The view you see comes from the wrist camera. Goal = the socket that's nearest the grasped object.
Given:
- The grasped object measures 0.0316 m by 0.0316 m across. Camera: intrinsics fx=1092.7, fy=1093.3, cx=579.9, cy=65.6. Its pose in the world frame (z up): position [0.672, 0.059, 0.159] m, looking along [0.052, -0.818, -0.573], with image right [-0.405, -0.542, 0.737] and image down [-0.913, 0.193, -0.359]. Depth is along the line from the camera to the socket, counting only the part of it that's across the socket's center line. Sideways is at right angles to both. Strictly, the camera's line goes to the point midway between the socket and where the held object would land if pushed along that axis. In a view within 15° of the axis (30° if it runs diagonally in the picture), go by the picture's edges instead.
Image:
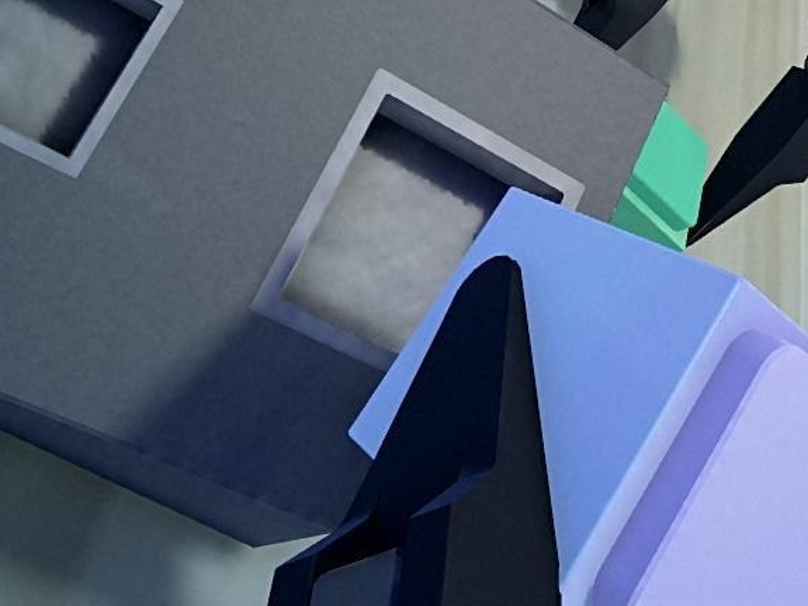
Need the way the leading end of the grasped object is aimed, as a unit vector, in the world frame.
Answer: [0.37, -0.39, -0.84]
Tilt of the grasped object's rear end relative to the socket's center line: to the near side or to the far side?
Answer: Far side
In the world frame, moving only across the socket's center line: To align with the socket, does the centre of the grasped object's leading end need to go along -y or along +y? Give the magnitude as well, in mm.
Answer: 3.8 mm -y
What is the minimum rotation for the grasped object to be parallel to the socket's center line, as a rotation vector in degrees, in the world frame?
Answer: [-4, 11, -7]
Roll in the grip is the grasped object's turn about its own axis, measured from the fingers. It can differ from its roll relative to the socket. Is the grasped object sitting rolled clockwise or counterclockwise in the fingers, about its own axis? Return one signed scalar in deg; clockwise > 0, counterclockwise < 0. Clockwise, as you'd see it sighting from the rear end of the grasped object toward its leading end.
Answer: 0
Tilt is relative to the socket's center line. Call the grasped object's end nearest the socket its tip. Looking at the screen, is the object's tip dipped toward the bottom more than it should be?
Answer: No
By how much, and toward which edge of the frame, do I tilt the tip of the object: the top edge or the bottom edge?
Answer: 7° toward the bottom edge
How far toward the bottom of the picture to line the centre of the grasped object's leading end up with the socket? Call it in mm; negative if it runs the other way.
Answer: -11.6
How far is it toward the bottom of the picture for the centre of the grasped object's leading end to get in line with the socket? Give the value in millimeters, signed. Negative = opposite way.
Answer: -11.6
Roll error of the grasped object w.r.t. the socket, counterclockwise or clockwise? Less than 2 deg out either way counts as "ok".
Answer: Clockwise
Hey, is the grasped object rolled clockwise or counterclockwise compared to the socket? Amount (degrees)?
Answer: 6 deg clockwise
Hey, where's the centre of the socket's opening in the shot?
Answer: (430, 242)
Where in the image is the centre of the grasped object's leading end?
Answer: (525, 368)
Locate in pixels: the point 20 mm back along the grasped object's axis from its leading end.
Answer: (628, 435)
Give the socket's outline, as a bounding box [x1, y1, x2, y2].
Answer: [276, 92, 565, 391]
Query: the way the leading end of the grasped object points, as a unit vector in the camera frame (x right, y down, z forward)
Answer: [-0.56, -0.11, 0.82]
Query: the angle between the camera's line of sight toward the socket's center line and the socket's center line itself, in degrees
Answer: 19
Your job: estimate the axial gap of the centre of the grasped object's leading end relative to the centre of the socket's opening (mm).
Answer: 37.6
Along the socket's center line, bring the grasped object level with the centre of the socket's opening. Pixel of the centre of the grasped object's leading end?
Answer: (424, 325)
